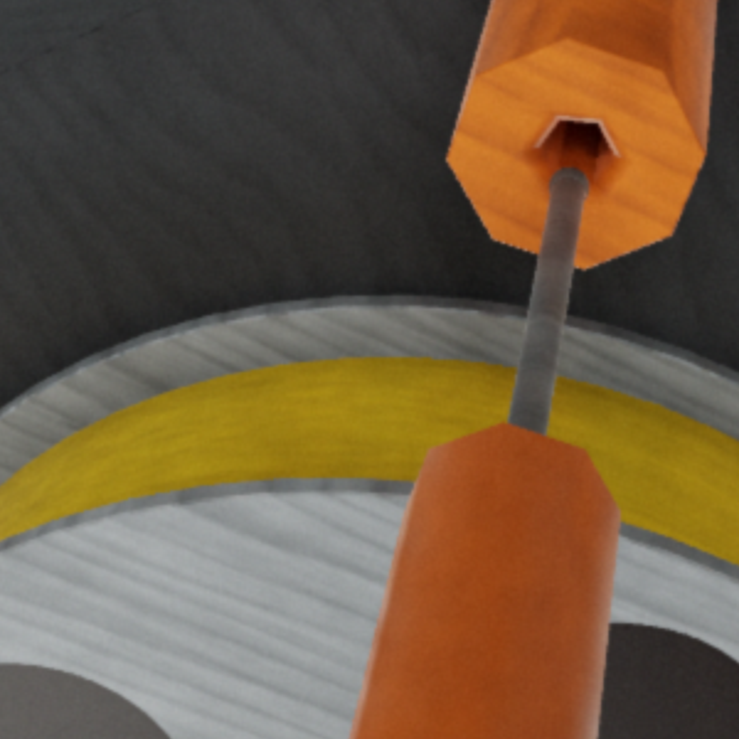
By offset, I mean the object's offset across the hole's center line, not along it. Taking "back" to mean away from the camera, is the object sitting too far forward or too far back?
too far forward
